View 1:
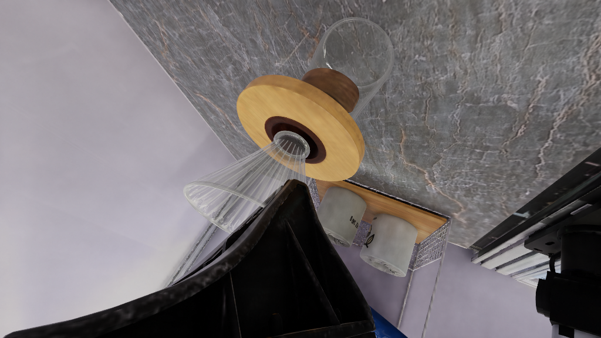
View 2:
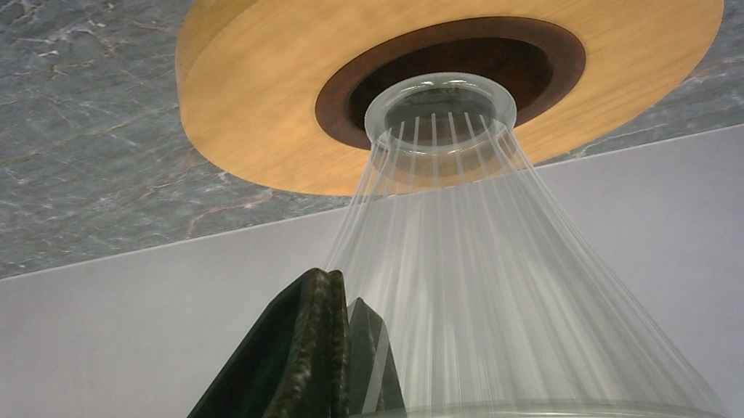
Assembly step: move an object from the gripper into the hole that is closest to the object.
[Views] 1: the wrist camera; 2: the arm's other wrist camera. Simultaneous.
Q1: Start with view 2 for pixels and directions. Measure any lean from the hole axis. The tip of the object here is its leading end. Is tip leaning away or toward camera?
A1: away
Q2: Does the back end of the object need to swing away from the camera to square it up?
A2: Yes
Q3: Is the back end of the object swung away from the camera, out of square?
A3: No
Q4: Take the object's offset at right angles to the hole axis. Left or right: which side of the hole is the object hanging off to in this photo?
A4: left
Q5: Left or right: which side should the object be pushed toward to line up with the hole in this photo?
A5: right
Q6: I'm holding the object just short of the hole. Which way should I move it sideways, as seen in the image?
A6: Right.
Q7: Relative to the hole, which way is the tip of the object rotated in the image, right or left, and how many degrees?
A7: Right, 6 degrees
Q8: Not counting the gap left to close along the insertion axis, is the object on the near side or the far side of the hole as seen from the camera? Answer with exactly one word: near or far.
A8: near
